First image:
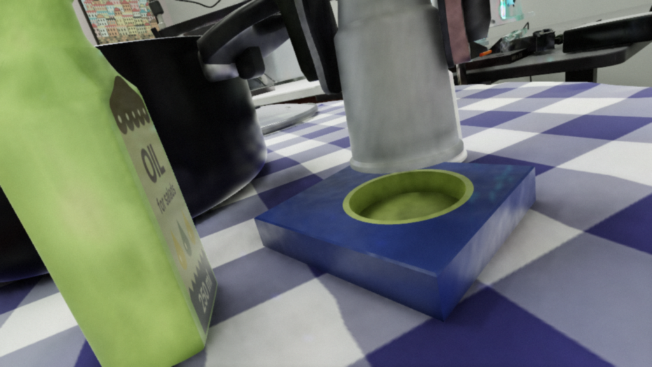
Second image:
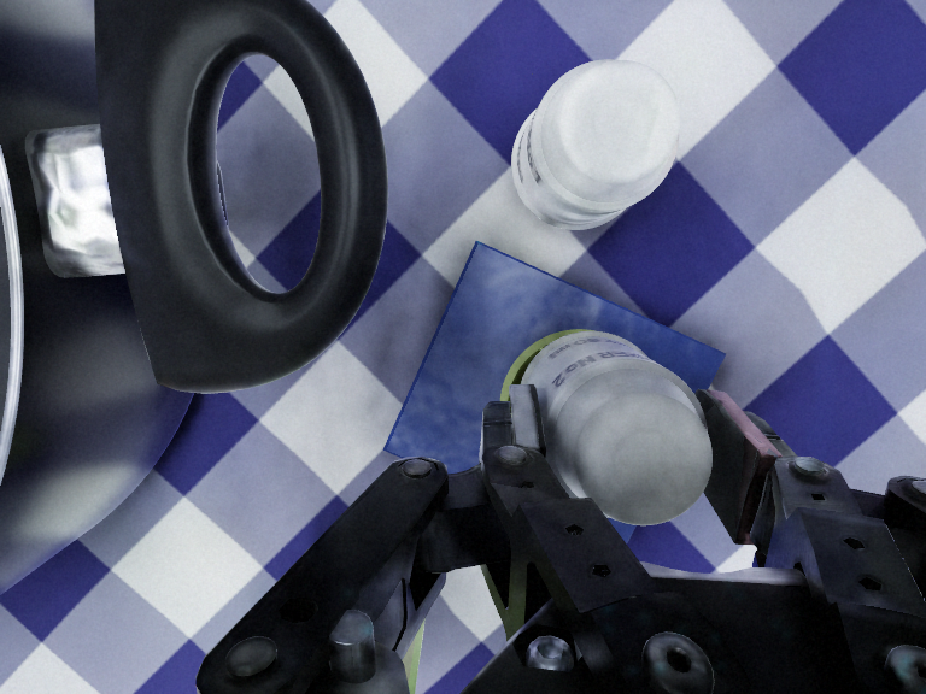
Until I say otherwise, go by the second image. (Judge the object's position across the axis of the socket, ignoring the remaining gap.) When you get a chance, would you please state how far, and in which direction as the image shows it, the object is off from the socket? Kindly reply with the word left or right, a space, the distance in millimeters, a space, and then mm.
right 2 mm

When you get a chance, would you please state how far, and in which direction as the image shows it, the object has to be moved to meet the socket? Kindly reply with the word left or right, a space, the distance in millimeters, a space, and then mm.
left 2 mm

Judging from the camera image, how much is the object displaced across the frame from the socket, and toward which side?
2 mm toward the right

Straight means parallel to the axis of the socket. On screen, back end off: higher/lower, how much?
Higher, 3°

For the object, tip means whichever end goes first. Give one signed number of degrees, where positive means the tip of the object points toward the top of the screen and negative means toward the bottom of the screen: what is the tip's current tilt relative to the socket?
-3

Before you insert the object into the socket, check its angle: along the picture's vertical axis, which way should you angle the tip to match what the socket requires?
Up

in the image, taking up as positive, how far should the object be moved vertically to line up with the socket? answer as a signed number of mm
-5 mm

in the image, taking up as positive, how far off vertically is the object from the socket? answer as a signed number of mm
+5 mm
